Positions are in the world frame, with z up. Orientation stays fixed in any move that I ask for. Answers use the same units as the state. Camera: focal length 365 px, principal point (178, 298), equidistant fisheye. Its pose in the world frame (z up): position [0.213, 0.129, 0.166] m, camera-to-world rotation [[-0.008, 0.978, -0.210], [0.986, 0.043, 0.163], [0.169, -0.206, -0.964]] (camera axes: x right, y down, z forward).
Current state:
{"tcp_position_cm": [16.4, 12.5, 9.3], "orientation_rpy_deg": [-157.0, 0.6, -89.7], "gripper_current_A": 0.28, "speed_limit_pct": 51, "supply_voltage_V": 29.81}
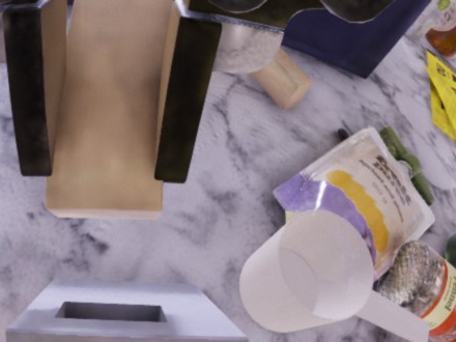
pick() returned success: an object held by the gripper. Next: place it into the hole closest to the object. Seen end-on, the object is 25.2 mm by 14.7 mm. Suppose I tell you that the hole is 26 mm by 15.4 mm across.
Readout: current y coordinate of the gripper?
12.5 cm
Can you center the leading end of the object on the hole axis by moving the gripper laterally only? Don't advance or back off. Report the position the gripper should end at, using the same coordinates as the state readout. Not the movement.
[16.3, 12.8, 9.1]
